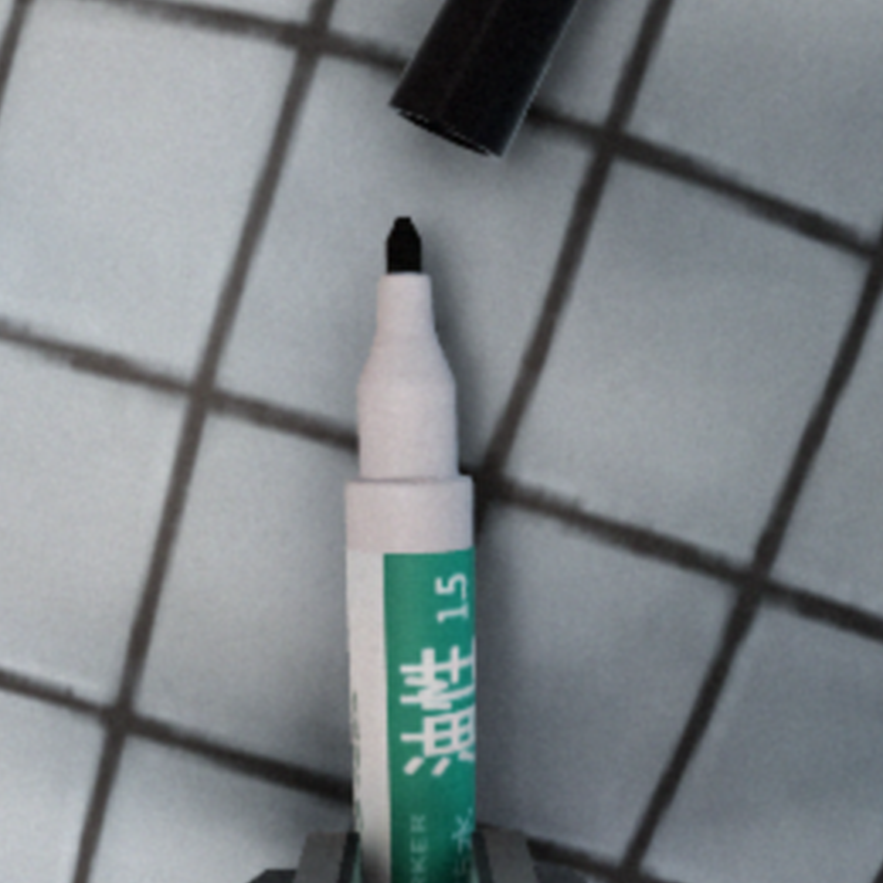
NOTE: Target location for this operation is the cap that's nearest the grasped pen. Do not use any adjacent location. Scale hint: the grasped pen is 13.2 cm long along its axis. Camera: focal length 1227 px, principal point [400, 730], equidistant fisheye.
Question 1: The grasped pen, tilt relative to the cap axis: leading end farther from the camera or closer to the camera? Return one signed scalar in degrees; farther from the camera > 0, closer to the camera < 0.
9
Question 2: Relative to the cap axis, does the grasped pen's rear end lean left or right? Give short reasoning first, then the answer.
Leading end at [402, 217]
50 mm back along its center line: [411, 631]
If it were straight, that would be at [231, 581]
The difference has a component of 180.8 px right
At about 8.05 px/mm, that's 180.8 / 8.05 = 22.5 mm
Its rear end leans asin(22.5 / 50) = 27° that way, so its leading end points left
=> right
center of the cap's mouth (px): [443, 133]
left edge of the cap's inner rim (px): [397, 112]
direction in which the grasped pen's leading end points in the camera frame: [-0.02, -0.96, -0.27]
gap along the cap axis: 11.2 mm
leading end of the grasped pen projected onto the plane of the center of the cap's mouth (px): [444, 133]
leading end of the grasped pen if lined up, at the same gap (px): [402, 216]
